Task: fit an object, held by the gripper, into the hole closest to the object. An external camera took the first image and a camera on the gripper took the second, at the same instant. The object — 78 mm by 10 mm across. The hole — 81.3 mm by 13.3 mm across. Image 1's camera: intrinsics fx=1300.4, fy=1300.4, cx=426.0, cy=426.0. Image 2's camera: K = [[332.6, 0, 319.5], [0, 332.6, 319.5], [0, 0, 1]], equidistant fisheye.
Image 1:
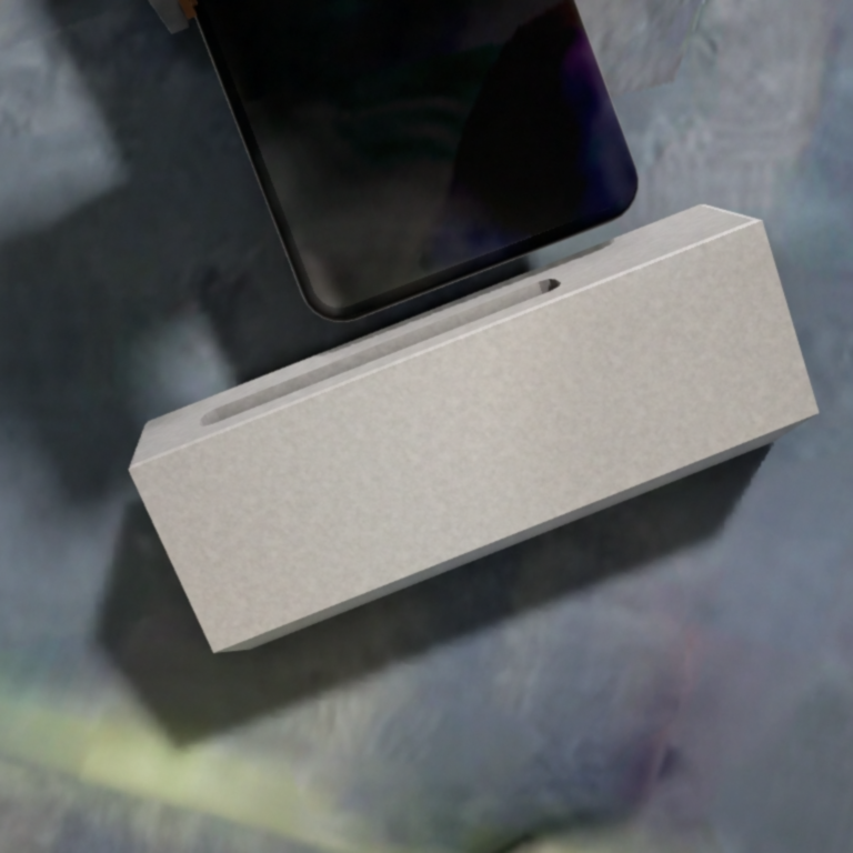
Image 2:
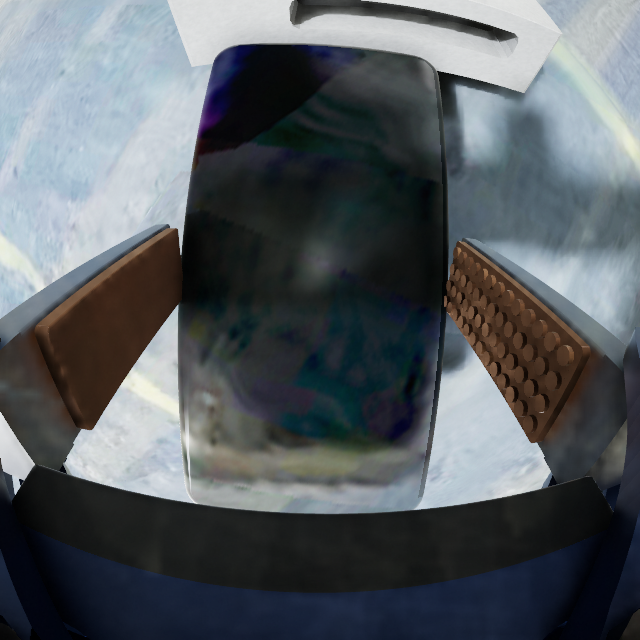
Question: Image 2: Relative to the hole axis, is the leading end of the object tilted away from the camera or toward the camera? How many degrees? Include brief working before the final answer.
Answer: If it were straight, the object would be seen about 34° from end-on
It's seen about 46° from end-on
Its tail end leans 46 - 34 = 12° away from the camera, so its leading end points toward the camera
So: toward, 12°
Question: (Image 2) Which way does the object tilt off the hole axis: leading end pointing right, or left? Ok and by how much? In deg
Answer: right, 3°
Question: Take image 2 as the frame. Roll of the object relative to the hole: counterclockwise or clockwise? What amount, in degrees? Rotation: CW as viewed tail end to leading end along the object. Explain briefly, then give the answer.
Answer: Across its leading end, its midline runs from (229, 50) to (424, 63)
Matched to the hole, that would run from (230, 52) to (425, 60)
So it's rolled about 2° clockwise
So: clockwise, 2°
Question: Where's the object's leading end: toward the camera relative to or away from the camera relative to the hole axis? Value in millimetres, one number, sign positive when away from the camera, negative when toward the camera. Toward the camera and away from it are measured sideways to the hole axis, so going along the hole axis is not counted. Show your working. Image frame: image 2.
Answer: Image 2: leading end at (327, 49), hole at (410, 22)
Image 1: leading end at (482, 271), hole at (379, 351)
Let g be the gap along the axis, d the offset away from image 2's camera, and s the offset to the right in image 2
s ≈ -29.6 mm
In image 2 it looks 3.0 mm out along the axis: 0.49 g + 0.85 d + 0.2 s = 3.0
In image 1 it looks 8.0 mm out along the axis: 0.98 g + 0.21 d - 0.04 s = 8.0
Solving: g = 5.4 mm, d = 7.4 mm
So: +7.4
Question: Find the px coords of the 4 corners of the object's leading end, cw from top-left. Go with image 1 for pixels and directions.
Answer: (333, 327), (634, 212), (628, 216), (336, 327)
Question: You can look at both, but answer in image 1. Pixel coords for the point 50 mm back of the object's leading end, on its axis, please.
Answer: (402, 55)
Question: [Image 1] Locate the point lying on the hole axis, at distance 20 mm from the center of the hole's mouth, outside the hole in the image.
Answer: (344, 263)
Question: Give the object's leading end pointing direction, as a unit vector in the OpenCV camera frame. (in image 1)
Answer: [0.35, 0.93, 0.06]
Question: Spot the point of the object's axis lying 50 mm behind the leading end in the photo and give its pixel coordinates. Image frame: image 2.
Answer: (320, 170)
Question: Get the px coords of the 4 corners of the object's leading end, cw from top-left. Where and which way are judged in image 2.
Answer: (227, 42), (427, 55), (420, 69), (231, 57)
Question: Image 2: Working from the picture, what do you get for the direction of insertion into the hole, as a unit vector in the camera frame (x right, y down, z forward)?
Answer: [0.04, -0.98, 0.17]
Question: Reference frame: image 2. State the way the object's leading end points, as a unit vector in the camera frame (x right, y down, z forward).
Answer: [0.05, -1.00, -0.05]
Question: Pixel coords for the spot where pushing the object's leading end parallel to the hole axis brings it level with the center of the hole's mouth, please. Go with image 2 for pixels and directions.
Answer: (327, 42)
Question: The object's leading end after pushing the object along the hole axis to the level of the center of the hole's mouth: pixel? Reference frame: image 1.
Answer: (491, 294)
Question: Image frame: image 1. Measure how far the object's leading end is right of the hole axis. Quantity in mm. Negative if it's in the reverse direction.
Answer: +26.9
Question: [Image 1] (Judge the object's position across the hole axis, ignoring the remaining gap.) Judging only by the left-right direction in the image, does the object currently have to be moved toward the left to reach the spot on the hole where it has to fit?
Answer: Yes
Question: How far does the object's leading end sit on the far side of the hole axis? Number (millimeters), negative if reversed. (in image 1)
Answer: +14.2
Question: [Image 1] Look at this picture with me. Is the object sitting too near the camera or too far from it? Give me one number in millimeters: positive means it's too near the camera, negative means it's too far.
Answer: -14.2 mm
